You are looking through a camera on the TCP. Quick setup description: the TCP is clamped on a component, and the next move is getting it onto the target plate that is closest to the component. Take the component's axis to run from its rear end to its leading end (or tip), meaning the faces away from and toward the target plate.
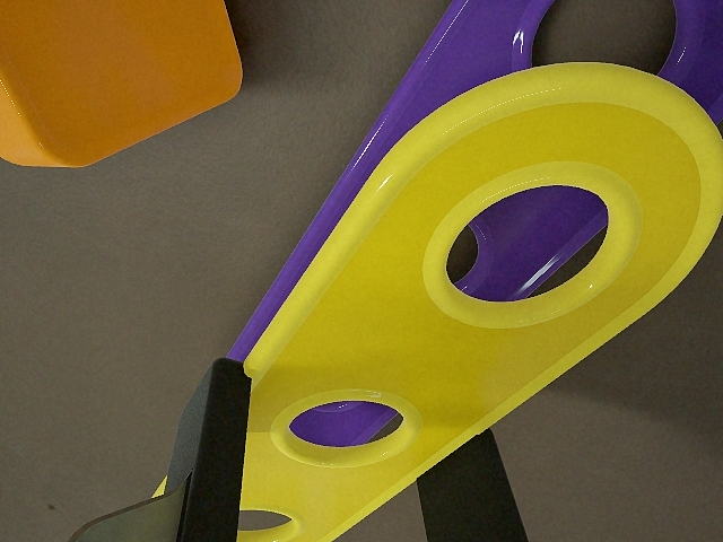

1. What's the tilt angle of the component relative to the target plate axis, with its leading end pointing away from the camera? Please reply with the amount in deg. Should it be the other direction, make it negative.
-6.6
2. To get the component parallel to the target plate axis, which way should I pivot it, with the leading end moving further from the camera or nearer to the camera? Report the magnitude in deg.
further, 6.6 degrees
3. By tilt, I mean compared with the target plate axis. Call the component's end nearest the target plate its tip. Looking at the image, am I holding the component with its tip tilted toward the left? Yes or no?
Yes
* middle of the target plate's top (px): (367, 324)
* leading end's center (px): (346, 416)
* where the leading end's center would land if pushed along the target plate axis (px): (366, 322)
